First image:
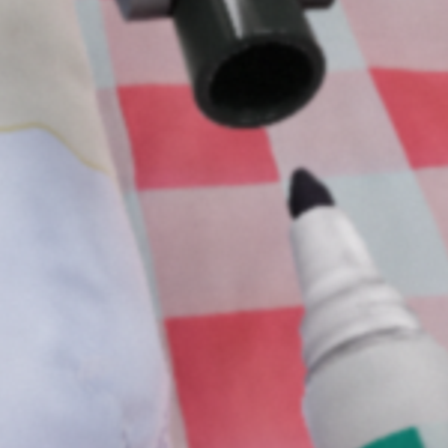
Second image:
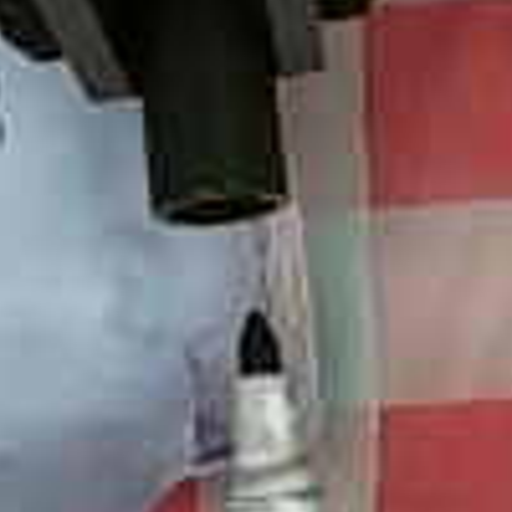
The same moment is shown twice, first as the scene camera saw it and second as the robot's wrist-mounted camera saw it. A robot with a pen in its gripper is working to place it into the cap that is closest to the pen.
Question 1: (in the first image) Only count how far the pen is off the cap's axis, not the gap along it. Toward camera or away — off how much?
4.3 mm away from the camera.
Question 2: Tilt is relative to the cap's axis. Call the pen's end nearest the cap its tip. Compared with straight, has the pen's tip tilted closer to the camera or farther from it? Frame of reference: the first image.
Closer to the camera.
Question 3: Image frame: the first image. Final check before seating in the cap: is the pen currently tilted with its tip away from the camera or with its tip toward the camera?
It is tilted with its tip 2.1° toward the camera.
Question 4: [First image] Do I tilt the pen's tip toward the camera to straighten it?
No.
